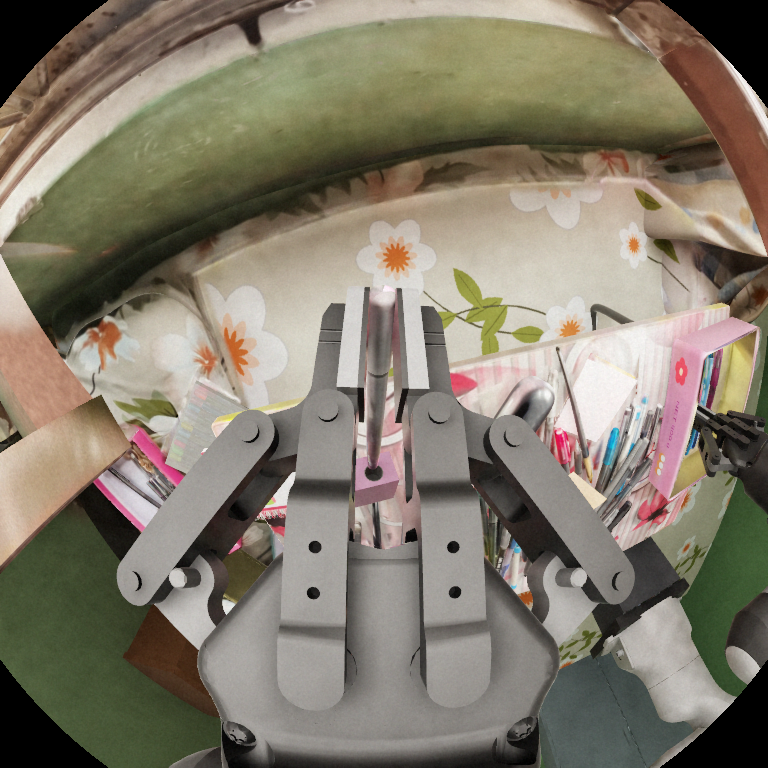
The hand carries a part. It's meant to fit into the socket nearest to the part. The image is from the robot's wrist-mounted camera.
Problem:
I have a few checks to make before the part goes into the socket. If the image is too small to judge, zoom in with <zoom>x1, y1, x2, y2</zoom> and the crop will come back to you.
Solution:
<zoom>320, 410, 420, 510</zoom>
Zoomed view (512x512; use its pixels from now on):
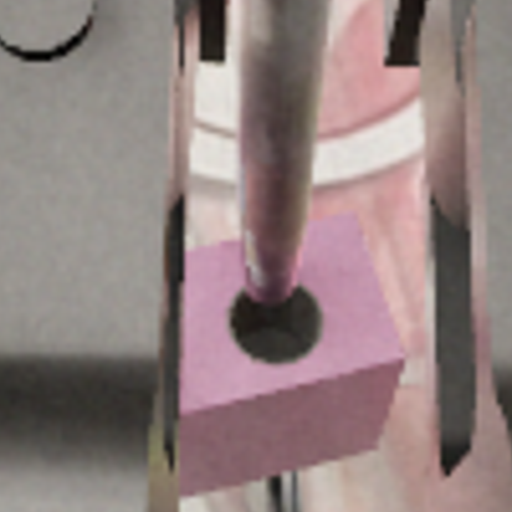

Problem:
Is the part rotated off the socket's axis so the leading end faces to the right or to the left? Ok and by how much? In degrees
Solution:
1.2 degrees right

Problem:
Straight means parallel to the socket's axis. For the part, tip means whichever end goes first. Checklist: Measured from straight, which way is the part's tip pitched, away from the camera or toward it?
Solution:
The tip is pitched 4.5° away from the camera.

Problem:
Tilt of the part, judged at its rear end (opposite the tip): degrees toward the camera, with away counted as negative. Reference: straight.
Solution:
4.5°

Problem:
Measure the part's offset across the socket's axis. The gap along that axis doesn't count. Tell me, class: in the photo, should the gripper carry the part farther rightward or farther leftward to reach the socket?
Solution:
It should carry it farther rightward.

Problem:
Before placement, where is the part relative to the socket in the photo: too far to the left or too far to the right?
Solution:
It's too far to the left.

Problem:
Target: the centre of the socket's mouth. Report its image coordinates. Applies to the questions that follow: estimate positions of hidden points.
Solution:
(275, 320)

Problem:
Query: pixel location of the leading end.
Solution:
(269, 284)

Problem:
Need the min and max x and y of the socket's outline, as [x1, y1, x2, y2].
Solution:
[230, 279, 320, 362]

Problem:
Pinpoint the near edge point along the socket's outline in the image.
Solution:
(270, 362)

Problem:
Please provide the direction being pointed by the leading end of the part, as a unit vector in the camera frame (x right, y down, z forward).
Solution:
[-0.05, 0.55, 0.83]

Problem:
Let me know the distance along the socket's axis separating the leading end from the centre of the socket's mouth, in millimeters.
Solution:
11.3

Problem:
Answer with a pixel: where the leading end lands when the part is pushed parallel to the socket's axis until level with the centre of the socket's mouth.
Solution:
(265, 314)

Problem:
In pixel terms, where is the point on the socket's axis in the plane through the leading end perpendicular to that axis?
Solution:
(279, 290)
